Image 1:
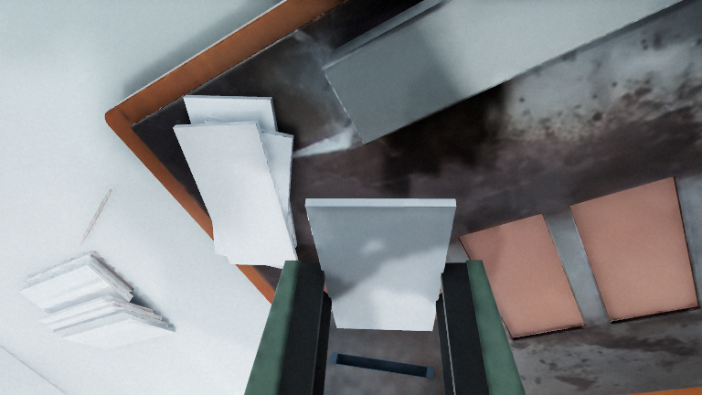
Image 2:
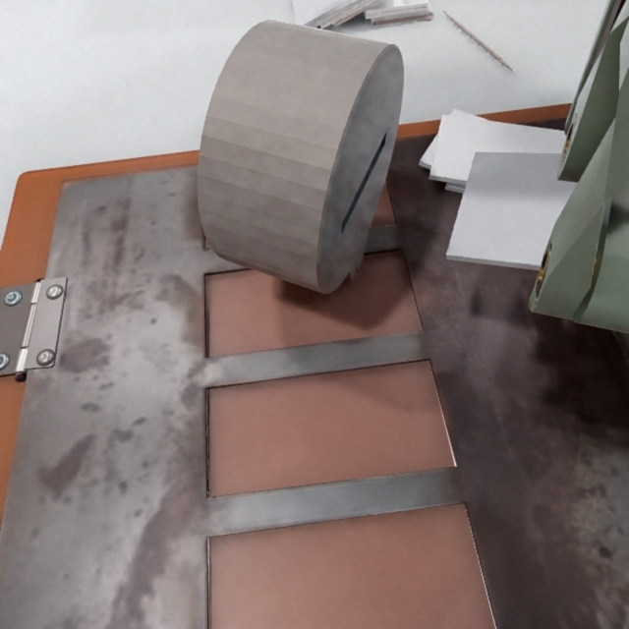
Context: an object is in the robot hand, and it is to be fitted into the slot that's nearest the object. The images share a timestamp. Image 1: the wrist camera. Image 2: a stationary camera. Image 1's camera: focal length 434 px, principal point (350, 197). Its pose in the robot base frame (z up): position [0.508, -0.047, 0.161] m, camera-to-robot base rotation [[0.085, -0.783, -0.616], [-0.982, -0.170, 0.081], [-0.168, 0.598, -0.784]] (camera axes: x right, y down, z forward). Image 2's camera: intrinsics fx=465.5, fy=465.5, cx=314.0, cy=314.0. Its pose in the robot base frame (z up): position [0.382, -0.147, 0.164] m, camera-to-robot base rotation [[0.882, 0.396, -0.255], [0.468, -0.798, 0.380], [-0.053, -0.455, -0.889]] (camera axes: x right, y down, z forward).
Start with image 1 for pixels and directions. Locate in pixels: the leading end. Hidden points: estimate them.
(384, 326)
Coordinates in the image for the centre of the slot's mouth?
(381, 365)
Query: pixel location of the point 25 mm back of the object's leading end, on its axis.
(383, 296)
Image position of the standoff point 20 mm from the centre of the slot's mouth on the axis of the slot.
(383, 335)
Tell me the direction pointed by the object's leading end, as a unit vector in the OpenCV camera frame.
[0.07, 0.62, 0.78]
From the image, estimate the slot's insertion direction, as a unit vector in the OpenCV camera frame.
[0.00, 0.80, 0.61]
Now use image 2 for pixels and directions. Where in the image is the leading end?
(461, 203)
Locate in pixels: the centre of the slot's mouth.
(364, 180)
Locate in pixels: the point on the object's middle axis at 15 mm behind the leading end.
(520, 207)
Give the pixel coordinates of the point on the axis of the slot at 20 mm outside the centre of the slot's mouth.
(431, 199)
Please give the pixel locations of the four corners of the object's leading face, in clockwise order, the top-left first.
(475, 151), (475, 157), (446, 258), (446, 254)
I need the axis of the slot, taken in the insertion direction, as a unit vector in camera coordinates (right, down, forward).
[-0.92, -0.32, 0.22]
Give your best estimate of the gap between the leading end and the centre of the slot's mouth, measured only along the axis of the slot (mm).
28.1
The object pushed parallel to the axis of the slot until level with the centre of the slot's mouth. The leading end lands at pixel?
(365, 176)
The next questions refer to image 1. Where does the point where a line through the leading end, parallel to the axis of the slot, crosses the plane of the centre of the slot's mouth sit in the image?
(381, 369)
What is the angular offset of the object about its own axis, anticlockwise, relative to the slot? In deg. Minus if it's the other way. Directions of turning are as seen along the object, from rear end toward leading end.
5.5
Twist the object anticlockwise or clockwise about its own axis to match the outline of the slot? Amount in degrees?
5.5° clockwise
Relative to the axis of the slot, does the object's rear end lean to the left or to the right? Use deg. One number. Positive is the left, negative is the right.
2.4
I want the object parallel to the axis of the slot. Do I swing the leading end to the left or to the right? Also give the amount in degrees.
2.4° left
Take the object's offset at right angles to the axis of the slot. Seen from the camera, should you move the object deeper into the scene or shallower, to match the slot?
Deeper
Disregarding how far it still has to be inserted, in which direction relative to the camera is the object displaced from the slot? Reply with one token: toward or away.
toward
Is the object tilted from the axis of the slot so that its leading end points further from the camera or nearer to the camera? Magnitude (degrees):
14.7° further
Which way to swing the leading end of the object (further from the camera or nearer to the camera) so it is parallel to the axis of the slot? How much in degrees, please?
14.7° nearer
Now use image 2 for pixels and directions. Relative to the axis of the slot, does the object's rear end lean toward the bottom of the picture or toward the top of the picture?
Up
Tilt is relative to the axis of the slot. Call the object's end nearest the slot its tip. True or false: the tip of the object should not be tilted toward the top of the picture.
False
